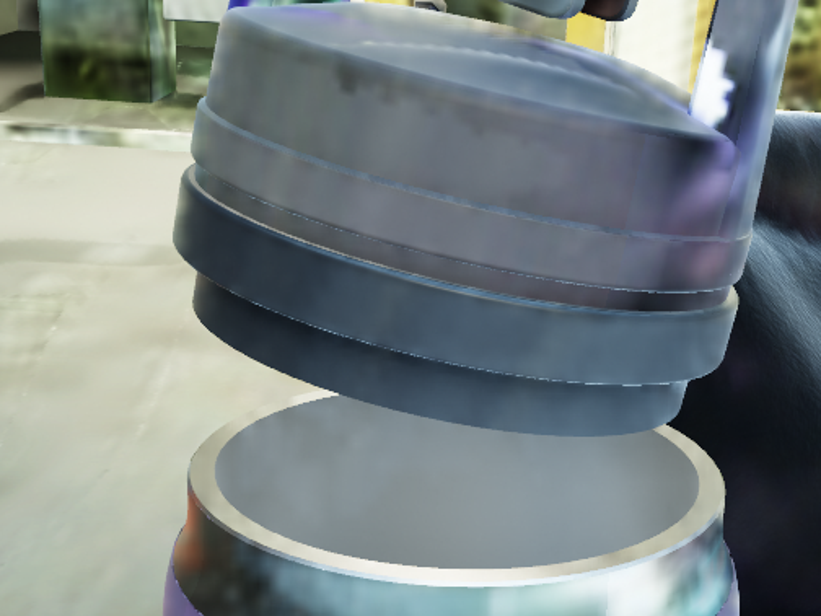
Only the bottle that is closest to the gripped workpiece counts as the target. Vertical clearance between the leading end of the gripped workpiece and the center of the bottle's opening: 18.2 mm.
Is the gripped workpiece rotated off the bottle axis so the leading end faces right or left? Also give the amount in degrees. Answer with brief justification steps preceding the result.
Leading end at (442, 343)
30 mm back along its center line: (488, 132)
If it were straight, that would be at (448, 128)
The difference has a component of 39.6 px right
At about 7.48 px/mm, that's 39.6 / 7.48 = 5.3 mm
Its back end leans asin(5.3 / 30) = 10° that way, so its leading end points left
Answer: left, 10°
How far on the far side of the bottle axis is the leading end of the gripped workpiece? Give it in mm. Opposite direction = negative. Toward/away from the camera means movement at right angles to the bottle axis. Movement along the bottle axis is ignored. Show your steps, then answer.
Leading end at (442, 343), bottle at (460, 464)
Gap along the axis ≈ 18.2 mm
Pushed straight in, it lands at (439, 463)
Its miss has a component of 0.1 px towards the camera
Scale that way ≈ 2.55 px/mm
Offset = 0.1 / 2.55 = 0.0 mm
Answer: 0.0
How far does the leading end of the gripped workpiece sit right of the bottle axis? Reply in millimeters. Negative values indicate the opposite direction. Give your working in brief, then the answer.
Leading end at (442, 343), bottle at (460, 464)
Gap along the axis ≈ 18.2 mm
Pushed straight in, it lands at (439, 463)
Its miss has a component of 20.9 px left
Scale that way ≈ 6.86 px/mm
Offset = 20.9 / 6.86 = 3.0 mm
Answer: -3.0
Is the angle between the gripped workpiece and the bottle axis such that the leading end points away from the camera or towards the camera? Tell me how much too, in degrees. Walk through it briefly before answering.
If it were straight, the gripped workpiece would be seen about 73° from end-on
It's seen about 75° from end-on
Its back end leans 75 - 73 = 2° away from the camera, so its leading end points towards the camera
Answer: towards, 2°
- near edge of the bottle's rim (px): (458, 570)
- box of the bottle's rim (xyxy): [213, 386, 699, 570]
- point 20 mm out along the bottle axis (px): (464, 332)
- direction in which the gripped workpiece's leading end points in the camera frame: [-0.23, 0.92, 0.32]
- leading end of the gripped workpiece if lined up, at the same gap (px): (464, 344)
